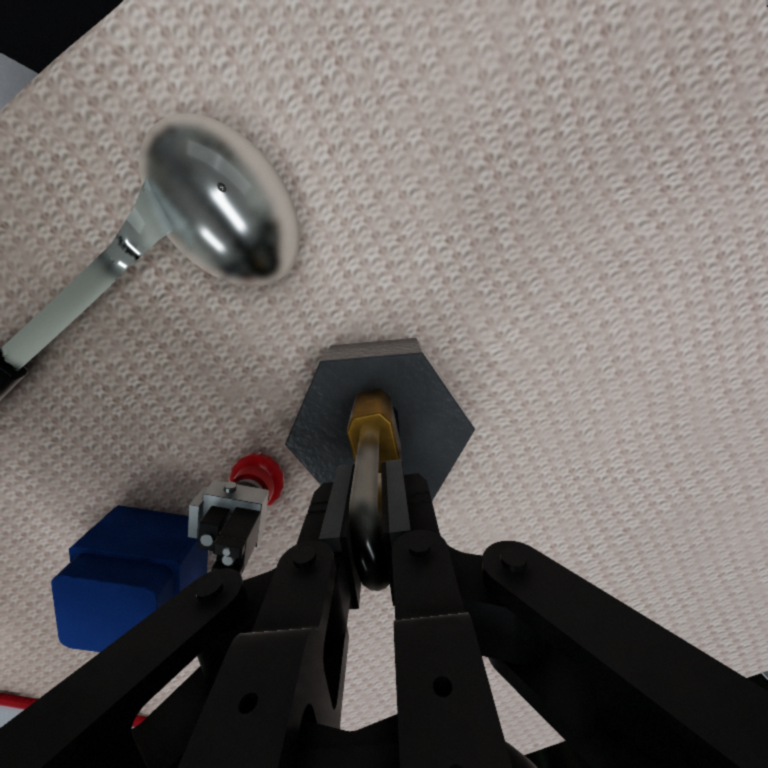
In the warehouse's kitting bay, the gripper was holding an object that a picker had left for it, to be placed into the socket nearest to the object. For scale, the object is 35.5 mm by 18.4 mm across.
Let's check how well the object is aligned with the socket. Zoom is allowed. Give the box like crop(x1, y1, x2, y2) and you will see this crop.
crop(200, 330, 560, 690)
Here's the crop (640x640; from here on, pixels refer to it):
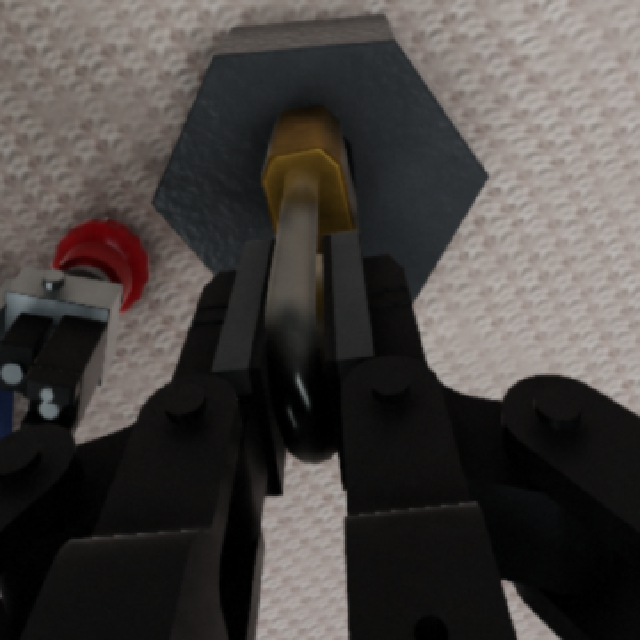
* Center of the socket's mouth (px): (318, 191)
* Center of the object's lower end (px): (315, 167)
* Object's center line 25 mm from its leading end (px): (313, 209)
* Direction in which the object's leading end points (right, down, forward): [0.00, -0.29, 0.96]
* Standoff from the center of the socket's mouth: 2 mm
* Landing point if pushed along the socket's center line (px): (315, 163)
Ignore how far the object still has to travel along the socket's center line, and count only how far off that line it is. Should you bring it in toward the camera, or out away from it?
Out away from it
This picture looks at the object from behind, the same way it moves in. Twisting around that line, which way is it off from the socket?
Counterclockwise.
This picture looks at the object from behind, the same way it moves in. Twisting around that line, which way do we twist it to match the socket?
Clockwise.
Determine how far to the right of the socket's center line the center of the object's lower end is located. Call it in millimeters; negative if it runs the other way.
-1
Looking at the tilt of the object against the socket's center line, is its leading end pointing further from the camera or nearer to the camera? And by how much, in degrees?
Further, 1°
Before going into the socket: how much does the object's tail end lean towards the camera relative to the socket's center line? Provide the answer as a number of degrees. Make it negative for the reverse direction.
1
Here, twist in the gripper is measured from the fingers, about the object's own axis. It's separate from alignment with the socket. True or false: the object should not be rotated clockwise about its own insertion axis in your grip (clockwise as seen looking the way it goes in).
False
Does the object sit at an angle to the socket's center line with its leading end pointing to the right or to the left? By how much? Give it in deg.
0°
